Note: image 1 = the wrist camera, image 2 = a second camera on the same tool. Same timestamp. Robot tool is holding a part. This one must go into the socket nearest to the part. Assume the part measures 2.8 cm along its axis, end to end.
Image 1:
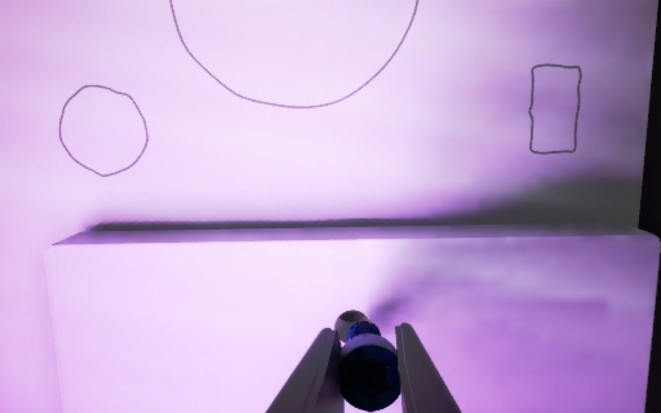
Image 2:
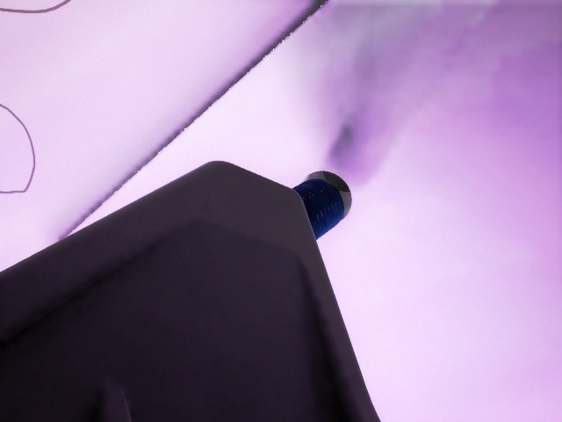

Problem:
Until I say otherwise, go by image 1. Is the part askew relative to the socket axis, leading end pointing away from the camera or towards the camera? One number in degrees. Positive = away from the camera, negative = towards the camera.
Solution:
+10
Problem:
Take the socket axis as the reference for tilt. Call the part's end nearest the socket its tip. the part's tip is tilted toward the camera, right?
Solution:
no
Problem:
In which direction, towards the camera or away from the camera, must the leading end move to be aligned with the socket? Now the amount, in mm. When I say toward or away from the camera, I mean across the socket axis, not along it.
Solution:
0.4 mm away
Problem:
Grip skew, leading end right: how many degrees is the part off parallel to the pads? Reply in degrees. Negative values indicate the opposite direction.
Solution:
-5
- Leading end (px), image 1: (364, 337)
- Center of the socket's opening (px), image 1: (352, 327)
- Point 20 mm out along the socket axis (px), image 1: (356, 366)
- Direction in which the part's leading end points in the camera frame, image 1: [0.02, -0.01, 1.00]
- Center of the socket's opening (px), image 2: (324, 197)
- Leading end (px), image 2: (319, 204)
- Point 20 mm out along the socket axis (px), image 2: (280, 254)
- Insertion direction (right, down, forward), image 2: [0.35, -0.40, 0.85]
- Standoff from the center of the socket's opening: 7.1 mm
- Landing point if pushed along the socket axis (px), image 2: (332, 186)
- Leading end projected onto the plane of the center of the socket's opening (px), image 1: (362, 324)
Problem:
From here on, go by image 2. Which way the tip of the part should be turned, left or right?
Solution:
It should be turned to the left.
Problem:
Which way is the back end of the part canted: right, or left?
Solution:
It's canted left.
